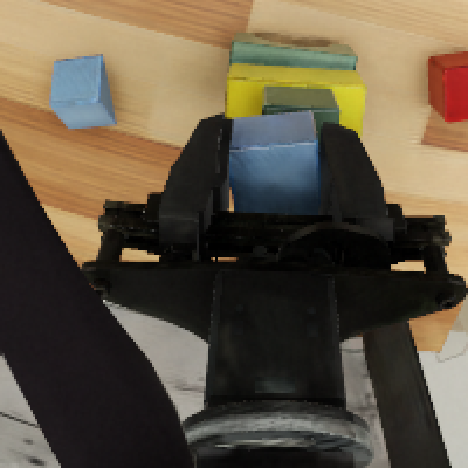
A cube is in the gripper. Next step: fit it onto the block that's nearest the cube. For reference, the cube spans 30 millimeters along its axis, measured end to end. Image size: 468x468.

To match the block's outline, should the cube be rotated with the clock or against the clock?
with
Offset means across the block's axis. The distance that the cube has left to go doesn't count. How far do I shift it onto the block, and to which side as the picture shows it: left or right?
9.0 mm to the right
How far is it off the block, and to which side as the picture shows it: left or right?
9.0 mm to the left
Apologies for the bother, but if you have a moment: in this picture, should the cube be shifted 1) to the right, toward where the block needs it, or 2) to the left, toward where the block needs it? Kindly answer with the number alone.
1
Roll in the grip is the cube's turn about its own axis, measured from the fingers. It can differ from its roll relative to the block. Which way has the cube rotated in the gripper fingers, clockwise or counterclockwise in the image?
Counterclockwise
